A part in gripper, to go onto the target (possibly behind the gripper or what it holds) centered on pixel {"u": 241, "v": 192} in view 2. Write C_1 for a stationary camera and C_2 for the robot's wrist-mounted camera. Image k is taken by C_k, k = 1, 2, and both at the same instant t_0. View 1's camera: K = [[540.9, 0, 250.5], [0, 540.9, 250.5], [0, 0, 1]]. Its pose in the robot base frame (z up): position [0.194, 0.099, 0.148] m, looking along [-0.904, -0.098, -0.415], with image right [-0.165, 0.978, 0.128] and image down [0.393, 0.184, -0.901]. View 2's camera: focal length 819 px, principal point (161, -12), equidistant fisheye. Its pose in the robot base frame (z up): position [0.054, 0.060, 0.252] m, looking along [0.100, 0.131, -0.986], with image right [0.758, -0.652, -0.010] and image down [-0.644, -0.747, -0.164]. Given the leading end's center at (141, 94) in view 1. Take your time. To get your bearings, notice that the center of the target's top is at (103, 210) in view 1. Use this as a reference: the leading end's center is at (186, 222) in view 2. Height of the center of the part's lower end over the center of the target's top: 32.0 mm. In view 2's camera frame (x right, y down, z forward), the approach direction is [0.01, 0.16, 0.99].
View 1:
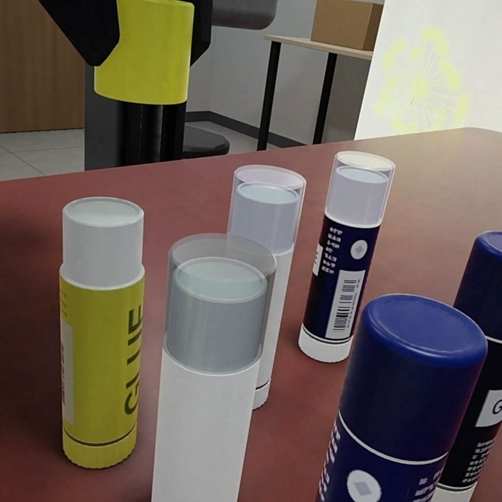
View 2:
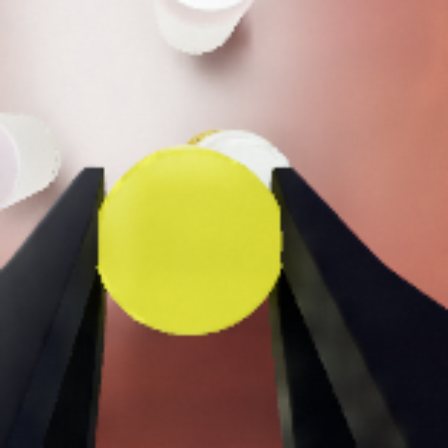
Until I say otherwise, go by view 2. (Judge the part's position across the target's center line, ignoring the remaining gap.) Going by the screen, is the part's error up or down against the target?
The error is down on the screen.
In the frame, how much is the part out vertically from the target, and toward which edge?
2.0 mm, toward the bottom edge
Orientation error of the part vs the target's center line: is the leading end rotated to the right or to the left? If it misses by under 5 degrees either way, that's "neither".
neither
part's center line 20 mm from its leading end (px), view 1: (144, 16)
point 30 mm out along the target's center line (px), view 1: (105, 103)
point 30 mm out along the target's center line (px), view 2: (257, 207)
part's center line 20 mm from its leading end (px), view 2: (189, 239)
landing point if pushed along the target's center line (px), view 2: (183, 203)
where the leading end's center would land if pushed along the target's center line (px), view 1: (136, 202)
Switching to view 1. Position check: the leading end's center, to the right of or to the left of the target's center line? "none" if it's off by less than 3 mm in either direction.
right
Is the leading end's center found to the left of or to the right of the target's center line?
right
